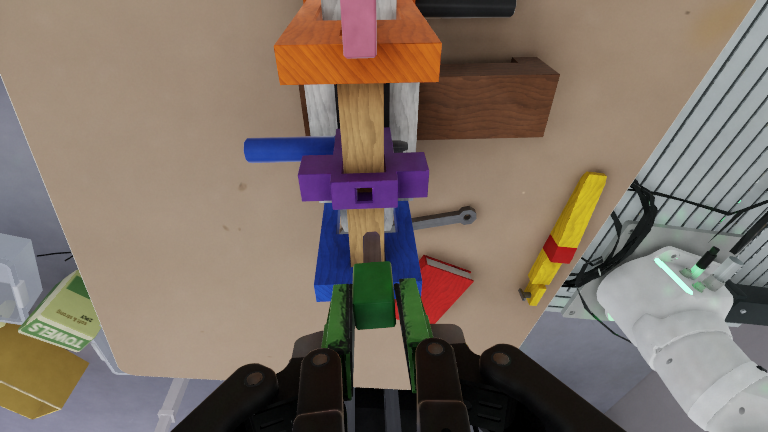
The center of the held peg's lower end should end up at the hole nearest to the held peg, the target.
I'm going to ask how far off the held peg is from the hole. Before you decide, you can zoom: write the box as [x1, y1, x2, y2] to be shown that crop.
[320, 150, 450, 280]
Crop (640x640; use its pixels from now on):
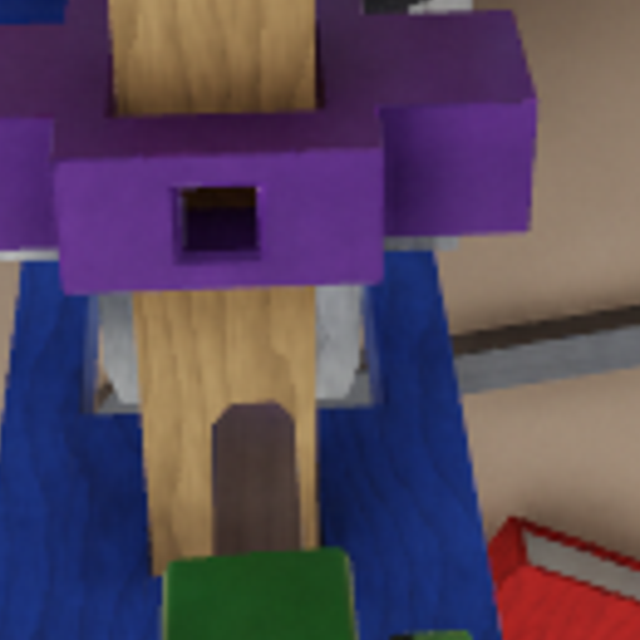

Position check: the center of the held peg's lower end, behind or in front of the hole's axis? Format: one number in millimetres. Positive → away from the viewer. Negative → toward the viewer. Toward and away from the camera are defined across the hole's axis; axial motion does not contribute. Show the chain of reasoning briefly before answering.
Leading end at (255, 421), hole at (219, 224)
Gap along the axis ≈ 27.3 mm
Pushed straight in, it lands at (249, 263)
Its miss has a component of 39.6 px away from the viewer
Scale that way ≈ 7.41 px/mm
Offset = 39.6 / 7.41 = 5.3 mm
Final answer: 5.3

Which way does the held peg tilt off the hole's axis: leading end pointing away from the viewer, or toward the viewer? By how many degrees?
away, 4 degrees

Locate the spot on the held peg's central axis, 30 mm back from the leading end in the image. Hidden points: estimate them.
(262, 627)

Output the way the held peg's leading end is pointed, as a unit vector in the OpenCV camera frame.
[-0.05, -0.55, 0.83]

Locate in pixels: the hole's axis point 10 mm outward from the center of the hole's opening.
(220, 277)
